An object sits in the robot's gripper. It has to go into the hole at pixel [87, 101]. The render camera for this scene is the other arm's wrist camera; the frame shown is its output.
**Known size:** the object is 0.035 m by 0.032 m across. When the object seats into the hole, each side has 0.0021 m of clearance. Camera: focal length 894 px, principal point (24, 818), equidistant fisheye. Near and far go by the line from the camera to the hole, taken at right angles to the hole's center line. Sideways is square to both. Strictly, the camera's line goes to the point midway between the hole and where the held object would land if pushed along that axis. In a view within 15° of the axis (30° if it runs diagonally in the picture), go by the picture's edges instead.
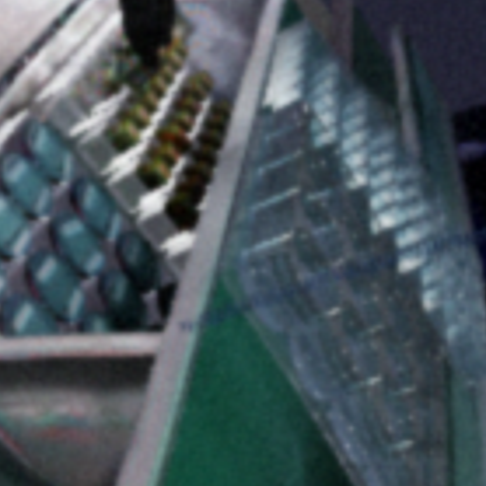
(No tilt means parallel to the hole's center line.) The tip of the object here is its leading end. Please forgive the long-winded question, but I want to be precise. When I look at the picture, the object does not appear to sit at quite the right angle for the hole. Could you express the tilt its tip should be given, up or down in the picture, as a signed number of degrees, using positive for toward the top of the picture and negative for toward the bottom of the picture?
+14°
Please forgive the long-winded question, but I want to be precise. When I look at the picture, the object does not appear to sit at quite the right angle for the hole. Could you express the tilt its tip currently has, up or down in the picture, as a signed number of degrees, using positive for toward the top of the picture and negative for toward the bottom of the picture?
-14°
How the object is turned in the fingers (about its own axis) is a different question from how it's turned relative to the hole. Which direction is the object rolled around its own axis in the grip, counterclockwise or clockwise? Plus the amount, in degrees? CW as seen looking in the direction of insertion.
Can't tell exactly from this view: probably between 23° clockwise and 22° counterclockwise. I'd look again from closer, or from another side.
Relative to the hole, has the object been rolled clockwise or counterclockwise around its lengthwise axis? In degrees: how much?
Can't tell exactly from this view: somewhere between 18° clockwise and 27° counterclockwise. I'd look again from closer, or from another side.
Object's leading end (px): (123, 84)
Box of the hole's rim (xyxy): [68, 78, 105, 125]
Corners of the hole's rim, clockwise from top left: (79, 78), (105, 110), (95, 125), (68, 92)
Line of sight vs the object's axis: 66°
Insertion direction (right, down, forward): [-0.73, 0.04, 0.68]
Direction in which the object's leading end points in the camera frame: [-0.55, 0.14, 0.82]
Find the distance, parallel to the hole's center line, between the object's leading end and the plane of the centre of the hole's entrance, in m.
Unclear at this size: roughly 0.0000 to 0.0460 m. A closer look would help.
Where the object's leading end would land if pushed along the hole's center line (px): (95, 99)
